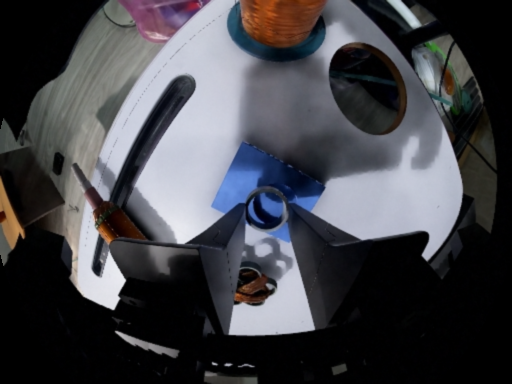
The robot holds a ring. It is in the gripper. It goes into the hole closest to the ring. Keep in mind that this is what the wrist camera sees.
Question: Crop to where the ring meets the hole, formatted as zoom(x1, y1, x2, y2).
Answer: zoom(220, 150, 330, 260)
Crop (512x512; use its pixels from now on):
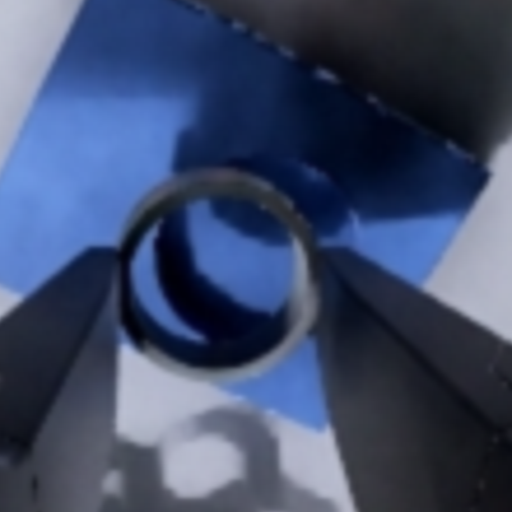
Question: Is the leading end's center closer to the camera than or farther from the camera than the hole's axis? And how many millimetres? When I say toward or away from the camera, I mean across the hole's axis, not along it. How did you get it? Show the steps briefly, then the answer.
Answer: Leading end at (213, 263), hole at (259, 257)
Gap along the axis ≈ 7.8 mm
Pushed straight in, it lands at (211, 243)
Its miss has a component of 22.4 px closer to the camera
Scale that way ≈ 6.29 px/mm
Offset = 22.4 / 6.29 = 3.6 mm
Answer: 3.6 mm closer
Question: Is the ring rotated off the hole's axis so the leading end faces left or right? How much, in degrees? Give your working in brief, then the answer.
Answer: Leading end at (213, 263)
10 mm back along its center line: (219, 285)
If it were straight, that would be at (217, 293)
The difference has a component of 4.0 px right
At about 7.86 px/mm, that's 4.0 / 7.86 = 0.5 mm
Its tail end leans asin(0.5 / 10) = 3° that way, so its leading end points left
Answer: 3° left
